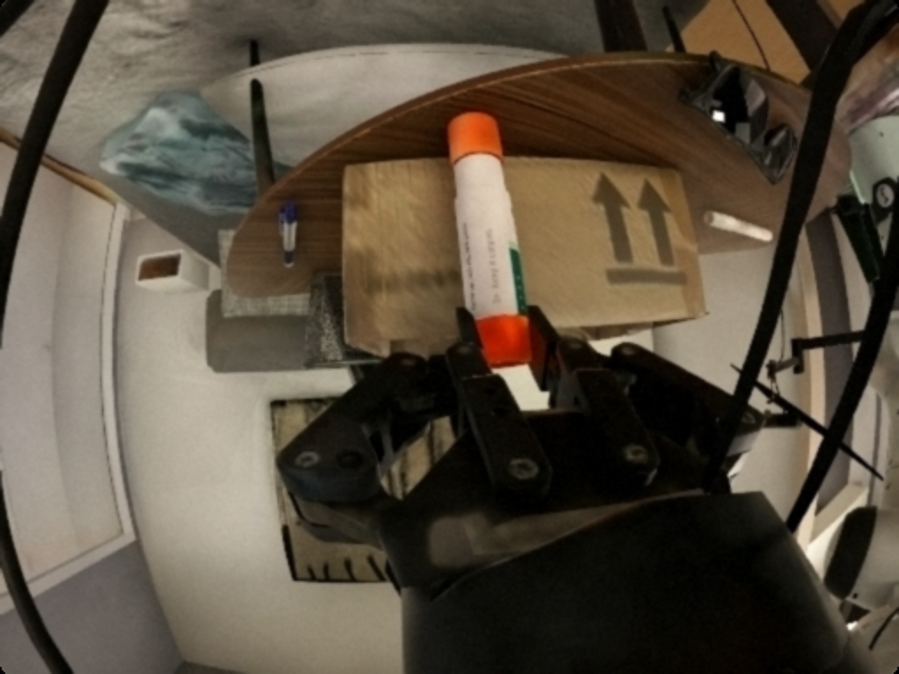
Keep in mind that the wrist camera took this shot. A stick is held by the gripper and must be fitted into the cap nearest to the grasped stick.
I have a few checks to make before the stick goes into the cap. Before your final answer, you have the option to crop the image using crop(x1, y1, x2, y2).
crop(350, 130, 620, 400)
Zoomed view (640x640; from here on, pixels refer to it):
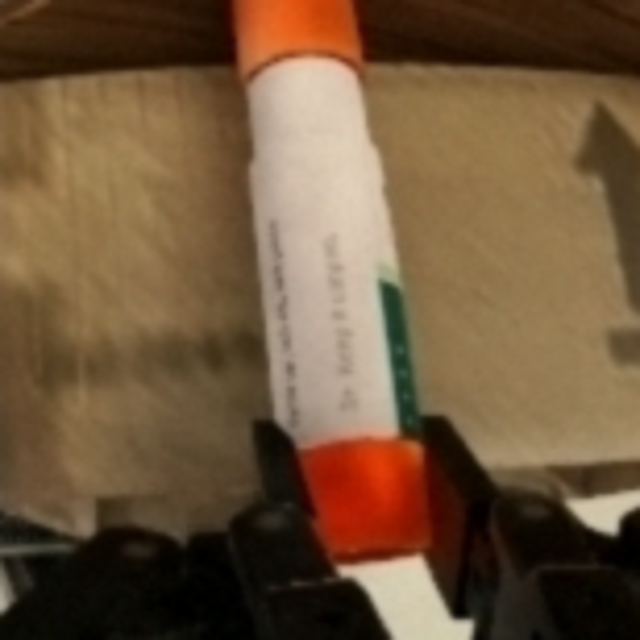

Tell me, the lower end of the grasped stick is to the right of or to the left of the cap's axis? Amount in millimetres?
Left, 0.2 mm

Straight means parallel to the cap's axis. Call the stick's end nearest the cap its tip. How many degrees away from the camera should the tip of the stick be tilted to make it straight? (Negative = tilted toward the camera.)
-5.6°

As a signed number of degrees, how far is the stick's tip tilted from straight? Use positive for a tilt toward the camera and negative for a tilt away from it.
-5.6°

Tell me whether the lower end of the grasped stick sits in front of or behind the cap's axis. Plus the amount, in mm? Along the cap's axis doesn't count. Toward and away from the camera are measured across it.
In front, 0.1 mm

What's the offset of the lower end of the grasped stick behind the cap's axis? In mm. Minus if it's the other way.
-0.1

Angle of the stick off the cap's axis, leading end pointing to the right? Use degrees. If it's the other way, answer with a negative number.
-0.7

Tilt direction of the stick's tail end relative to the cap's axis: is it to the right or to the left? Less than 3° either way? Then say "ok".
ok
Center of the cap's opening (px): (303, 82)
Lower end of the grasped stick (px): (303, 89)
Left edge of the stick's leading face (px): (248, 96)
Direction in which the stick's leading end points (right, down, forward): [-0.09, -0.98, 0.18]
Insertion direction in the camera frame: [-0.09, -0.99, 0.09]
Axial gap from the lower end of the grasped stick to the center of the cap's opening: 1.9 mm
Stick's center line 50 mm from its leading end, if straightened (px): (331, 311)
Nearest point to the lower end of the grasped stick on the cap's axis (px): (304, 89)
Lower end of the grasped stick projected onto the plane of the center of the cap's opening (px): (302, 82)
